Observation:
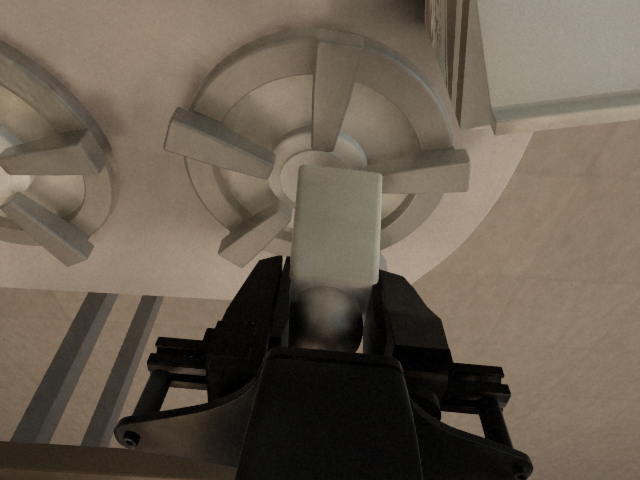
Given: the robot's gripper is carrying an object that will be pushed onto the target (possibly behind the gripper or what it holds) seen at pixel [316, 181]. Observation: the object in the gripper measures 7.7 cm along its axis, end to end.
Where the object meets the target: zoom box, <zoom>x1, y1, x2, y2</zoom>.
<zoom>160, 10, 550, 400</zoom>
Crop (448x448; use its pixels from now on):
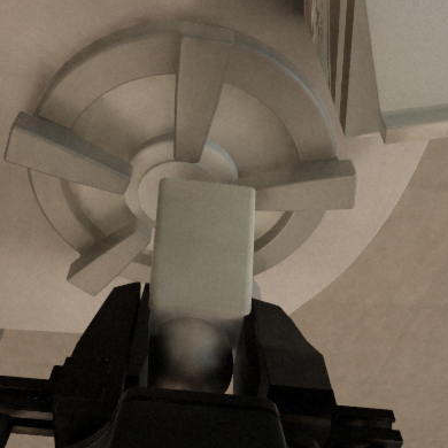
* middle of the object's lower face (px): (202,218)
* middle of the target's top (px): (179,197)
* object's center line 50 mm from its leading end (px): (195,323)
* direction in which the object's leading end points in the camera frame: [0.07, -0.72, 0.69]
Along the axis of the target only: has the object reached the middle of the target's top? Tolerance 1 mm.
no
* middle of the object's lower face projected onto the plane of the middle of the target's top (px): (203,184)
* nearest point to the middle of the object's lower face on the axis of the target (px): (176,231)
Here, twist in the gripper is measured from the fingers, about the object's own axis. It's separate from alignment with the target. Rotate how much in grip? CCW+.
+2°
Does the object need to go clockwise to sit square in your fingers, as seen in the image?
No
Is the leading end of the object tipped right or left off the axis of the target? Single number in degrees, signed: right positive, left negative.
1
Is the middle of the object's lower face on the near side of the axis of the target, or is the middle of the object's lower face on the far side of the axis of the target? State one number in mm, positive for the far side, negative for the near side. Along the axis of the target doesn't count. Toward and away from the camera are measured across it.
-7
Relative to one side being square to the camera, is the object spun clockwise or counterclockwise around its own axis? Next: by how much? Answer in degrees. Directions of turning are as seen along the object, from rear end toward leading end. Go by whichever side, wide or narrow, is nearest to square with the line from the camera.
clockwise, 4°
